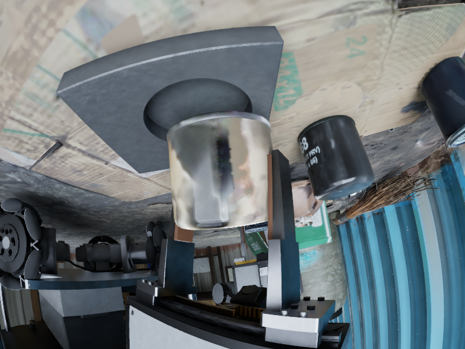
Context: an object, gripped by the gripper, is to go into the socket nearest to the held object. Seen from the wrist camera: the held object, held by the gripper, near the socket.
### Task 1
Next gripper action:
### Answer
Swing the object's back end 12.1 deg closer to the camera, pivoting on its leading end. Move the object 12 mm left and 4 mm closer to the camera. Then guide it straight in.

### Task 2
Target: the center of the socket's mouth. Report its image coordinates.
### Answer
(198, 118)

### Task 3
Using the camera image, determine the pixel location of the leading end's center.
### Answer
(218, 131)

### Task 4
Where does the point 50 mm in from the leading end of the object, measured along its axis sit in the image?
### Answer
(226, 207)

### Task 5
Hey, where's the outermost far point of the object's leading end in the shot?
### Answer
(218, 145)

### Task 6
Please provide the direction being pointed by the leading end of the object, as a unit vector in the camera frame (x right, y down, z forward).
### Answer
[-0.11, -0.98, 0.15]

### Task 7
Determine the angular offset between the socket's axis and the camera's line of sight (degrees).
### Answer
53.7 deg

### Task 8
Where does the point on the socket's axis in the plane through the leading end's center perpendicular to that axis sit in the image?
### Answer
(199, 130)

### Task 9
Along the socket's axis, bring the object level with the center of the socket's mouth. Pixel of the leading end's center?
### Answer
(216, 119)
